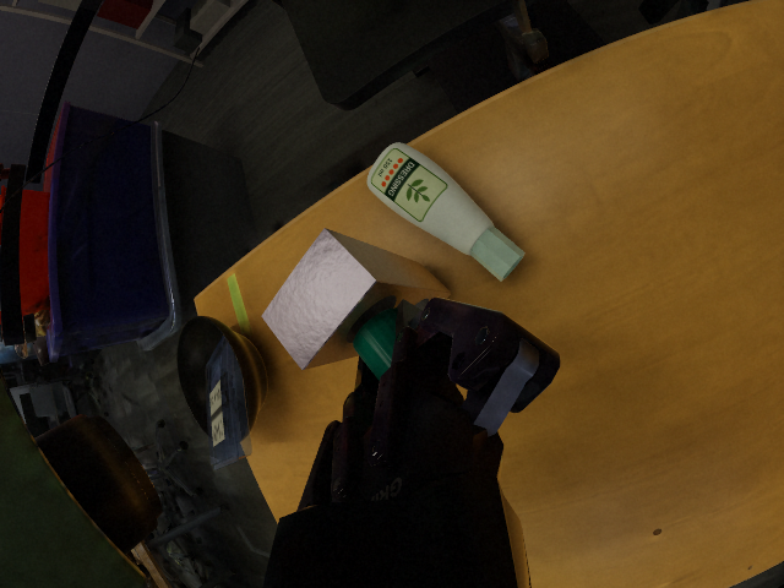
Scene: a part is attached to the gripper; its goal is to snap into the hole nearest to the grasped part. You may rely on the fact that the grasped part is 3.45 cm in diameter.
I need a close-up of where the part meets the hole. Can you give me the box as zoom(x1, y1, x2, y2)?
zoom(310, 250, 440, 380)
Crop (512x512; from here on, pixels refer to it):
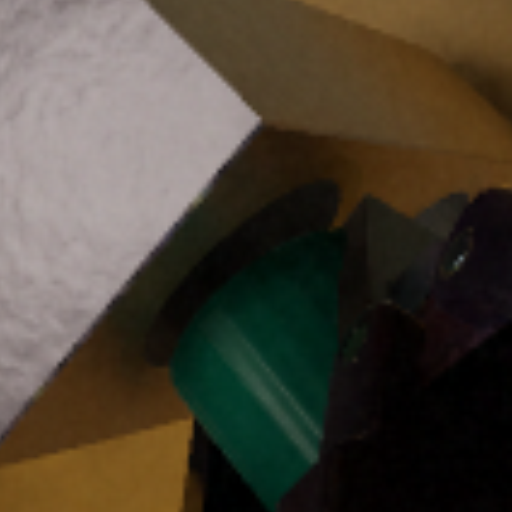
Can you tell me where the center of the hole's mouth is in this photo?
(244, 276)
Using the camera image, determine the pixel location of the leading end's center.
(266, 309)
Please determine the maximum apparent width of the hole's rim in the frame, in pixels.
262 px
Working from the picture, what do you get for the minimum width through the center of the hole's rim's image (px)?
78 px
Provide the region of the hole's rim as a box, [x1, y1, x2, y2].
[142, 179, 341, 367]
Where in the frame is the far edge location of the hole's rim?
(268, 302)
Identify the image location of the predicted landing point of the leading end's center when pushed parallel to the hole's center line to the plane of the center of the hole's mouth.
(242, 283)
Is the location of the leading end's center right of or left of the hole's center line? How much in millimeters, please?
left, 1 mm
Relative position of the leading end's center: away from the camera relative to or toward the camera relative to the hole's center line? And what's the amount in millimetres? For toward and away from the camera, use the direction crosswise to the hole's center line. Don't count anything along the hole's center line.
Can't tell exactly from this view: somewhere between 4 mm toward and 6 mm away. A closer look or another angle would help.
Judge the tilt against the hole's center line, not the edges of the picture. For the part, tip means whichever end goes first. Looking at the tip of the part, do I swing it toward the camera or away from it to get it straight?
Toward
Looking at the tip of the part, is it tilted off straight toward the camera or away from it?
Away
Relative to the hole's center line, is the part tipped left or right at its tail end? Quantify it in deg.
left, 4 degrees
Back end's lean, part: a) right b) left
b
